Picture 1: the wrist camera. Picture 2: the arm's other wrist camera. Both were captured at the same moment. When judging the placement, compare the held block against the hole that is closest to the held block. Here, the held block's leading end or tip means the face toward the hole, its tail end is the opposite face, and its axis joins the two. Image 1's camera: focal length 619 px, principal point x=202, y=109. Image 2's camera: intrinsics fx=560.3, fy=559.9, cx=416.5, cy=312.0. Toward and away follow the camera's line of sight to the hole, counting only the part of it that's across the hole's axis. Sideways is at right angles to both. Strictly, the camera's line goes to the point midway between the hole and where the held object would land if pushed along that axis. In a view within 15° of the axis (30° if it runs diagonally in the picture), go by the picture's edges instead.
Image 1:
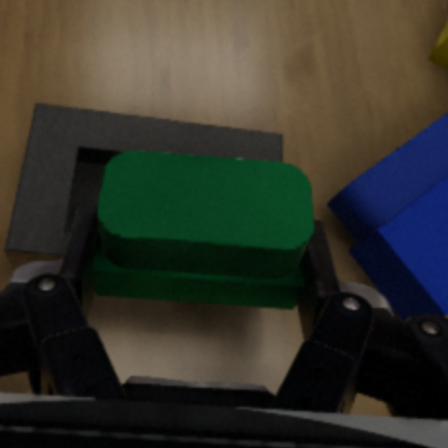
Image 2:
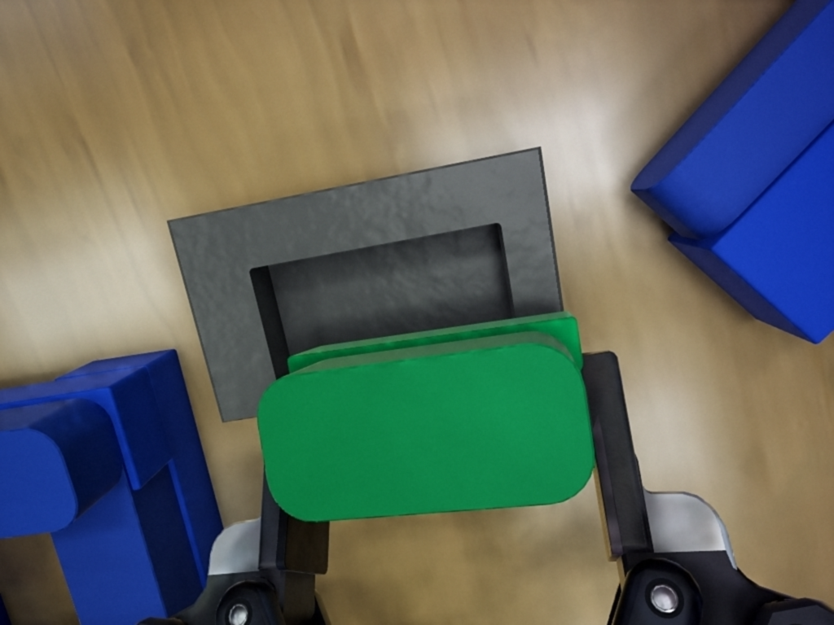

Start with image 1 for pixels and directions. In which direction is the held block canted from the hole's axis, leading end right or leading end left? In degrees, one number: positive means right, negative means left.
9
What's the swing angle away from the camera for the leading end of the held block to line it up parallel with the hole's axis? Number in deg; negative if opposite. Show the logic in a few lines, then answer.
If it were straight, the held block would be seen about 17° from end-on
It's seen about 25° from end-on
Its tail end leans 25 - 17 = 8° away from the camera, so its leading end points toward the camera
So: 8
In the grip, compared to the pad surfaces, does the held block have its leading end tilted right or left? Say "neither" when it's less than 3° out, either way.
neither
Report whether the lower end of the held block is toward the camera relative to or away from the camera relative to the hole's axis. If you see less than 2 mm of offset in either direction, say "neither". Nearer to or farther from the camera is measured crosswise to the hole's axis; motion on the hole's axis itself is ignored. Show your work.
Image 1: leading end at x=197, y=256, hole at x=162, y=199
Image 2: leading end at x=447, y=391, hole at x=384, y=309
Let g be the gap along the axis, d the offset away from image 1's camera, and s the offset to the right in image 1
s ≈ 19.0 mm
In image 1 it looks -14.3 mm out along the axis: 0.35 g + 0.93 d - 0.12 s = -14.3
In image 2 it looks 9.3 mm out along the axis: 0.24 g - 0.9 d - 0.37 s = 9.3
Solving: g = 8.1 mm, d = -16.0 mm
So: Toward
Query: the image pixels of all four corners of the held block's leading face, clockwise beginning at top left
x=108, y=207, x=290, y=221, x=294, y=310, x=94, y=295
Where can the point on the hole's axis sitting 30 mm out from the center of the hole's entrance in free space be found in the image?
x=173, y=167
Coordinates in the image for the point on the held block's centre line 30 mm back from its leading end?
x=204, y=213
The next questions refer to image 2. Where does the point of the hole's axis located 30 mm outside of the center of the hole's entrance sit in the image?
x=365, y=339
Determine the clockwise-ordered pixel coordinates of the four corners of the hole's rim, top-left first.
x=248, y=268, x=500, y=222, x=520, y=349, x=278, y=388
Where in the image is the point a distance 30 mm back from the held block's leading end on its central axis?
x=425, y=423
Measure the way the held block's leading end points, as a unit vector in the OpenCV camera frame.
[0.20, -0.07, 0.98]
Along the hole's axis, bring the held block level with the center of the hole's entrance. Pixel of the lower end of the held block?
x=448, y=380
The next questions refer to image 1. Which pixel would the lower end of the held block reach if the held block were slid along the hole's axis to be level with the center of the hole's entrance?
x=193, y=262
